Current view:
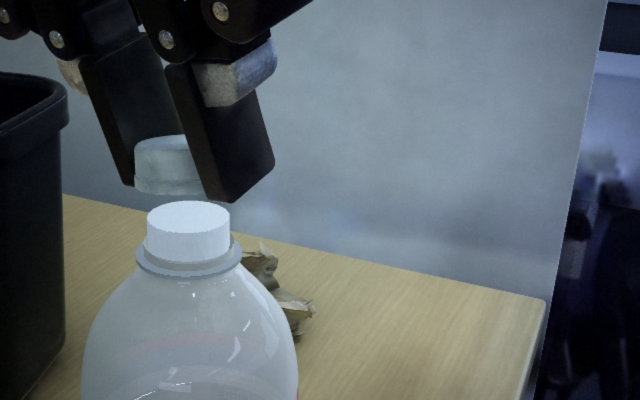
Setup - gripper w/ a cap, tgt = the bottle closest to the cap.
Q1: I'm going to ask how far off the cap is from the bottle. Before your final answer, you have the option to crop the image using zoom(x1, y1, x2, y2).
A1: zoom(100, 90, 270, 260)
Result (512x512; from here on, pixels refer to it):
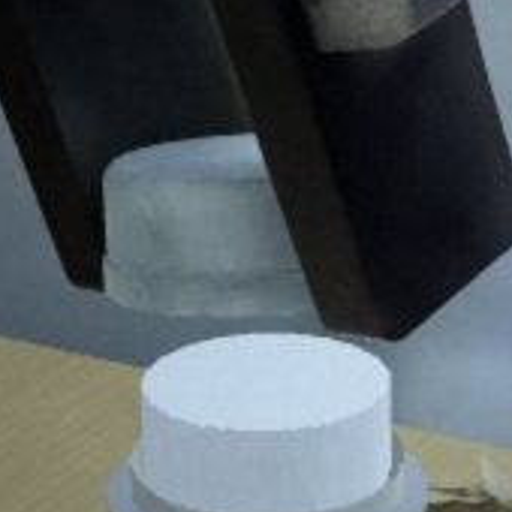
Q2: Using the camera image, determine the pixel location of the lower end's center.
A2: [266, 281]
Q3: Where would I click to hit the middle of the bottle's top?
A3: [267, 378]
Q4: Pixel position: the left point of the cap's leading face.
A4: [105, 290]
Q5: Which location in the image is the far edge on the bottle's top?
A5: [266, 330]
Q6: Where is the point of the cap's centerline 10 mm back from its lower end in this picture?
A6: [259, 171]
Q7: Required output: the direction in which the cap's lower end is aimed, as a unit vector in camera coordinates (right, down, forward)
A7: [0.02, 0.97, 0.24]
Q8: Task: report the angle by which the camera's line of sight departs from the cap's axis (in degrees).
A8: 78°
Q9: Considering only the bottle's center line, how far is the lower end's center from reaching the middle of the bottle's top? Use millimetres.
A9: 9 mm
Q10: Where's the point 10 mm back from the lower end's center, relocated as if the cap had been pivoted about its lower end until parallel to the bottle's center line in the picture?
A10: [264, 175]
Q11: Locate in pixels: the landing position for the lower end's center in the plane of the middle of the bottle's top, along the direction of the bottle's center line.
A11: [268, 370]
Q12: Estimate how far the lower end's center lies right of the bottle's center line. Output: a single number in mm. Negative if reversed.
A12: 0
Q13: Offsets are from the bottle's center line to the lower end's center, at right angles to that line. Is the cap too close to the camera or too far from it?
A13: Too far
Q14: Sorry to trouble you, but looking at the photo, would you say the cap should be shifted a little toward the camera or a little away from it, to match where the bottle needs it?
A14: toward
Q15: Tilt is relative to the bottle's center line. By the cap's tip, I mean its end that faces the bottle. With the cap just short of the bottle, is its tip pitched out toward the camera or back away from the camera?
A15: Out toward the camera
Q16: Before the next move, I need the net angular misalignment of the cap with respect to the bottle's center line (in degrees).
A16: 10°
